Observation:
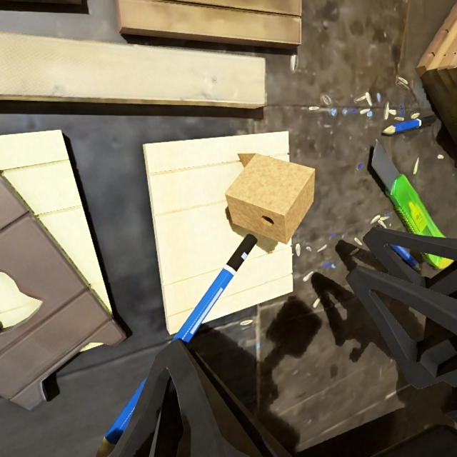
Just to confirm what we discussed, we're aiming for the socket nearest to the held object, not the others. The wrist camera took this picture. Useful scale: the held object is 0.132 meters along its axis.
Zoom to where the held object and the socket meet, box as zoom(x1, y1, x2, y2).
zoom(200, 200, 300, 300)
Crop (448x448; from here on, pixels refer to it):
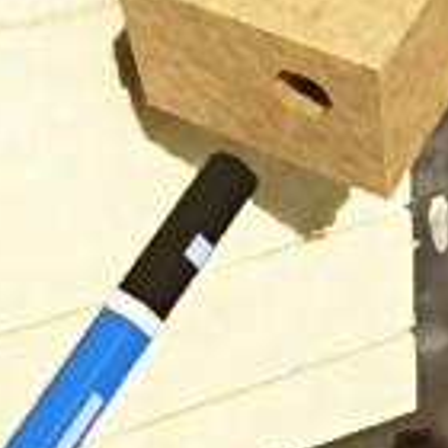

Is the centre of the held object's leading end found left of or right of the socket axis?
left

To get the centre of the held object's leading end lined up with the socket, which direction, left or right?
right

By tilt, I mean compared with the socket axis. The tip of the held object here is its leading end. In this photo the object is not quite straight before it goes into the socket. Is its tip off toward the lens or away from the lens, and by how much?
Toward the lens, 7.3°

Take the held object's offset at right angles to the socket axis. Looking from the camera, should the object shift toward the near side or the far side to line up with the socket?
Near side
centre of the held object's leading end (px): x=238, y=162
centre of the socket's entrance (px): x=301, y=94
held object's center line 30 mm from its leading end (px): x=105, y=354
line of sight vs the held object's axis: 70.7°
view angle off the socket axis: 59.5°

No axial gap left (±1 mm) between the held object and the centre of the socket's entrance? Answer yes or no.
no
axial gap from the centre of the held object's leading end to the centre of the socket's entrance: 11.6 mm
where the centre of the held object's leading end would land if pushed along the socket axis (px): x=283, y=97
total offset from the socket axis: 3.8 mm
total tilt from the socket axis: 7.4°
